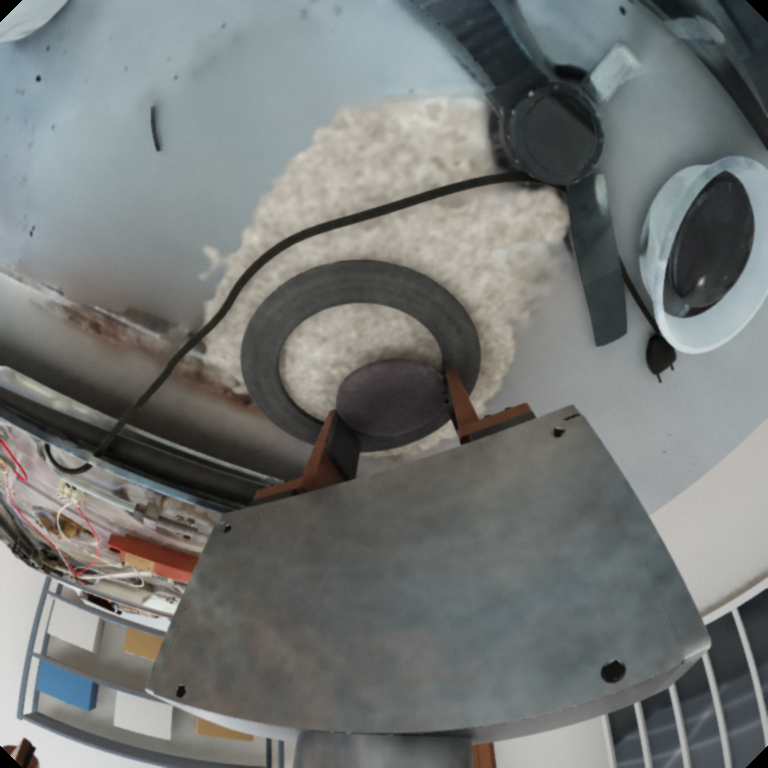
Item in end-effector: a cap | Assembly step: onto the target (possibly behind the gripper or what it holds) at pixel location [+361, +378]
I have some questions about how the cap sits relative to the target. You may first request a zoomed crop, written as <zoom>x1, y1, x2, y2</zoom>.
<zoom>200, 200, 660, 660</zoom>
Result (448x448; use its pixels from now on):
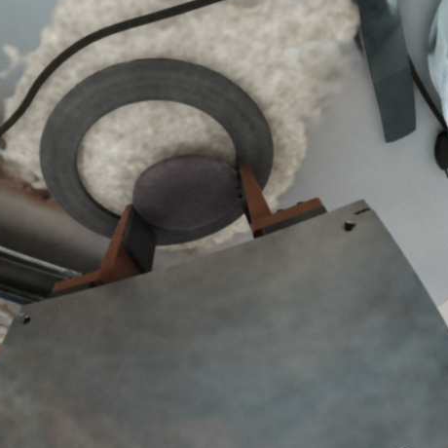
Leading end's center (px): (186, 192)
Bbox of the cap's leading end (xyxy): [132, 152, 239, 224]
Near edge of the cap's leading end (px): (185, 152)
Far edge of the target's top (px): (164, 247)
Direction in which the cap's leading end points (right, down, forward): [-0.10, -0.73, 0.68]
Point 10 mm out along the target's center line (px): (157, 187)
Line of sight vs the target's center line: 40 degrees
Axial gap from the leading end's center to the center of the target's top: 3.6 mm
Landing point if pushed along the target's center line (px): (185, 187)

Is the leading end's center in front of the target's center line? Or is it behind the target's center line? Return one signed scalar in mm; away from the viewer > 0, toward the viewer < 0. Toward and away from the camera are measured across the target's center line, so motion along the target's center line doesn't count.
10.9

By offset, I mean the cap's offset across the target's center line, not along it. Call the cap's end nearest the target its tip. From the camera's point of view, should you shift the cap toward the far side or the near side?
The near side

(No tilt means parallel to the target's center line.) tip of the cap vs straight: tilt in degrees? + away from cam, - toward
-6°

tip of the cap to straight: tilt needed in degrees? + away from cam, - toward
+6°

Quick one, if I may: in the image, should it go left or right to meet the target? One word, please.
left

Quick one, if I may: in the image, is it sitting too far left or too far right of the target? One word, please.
right
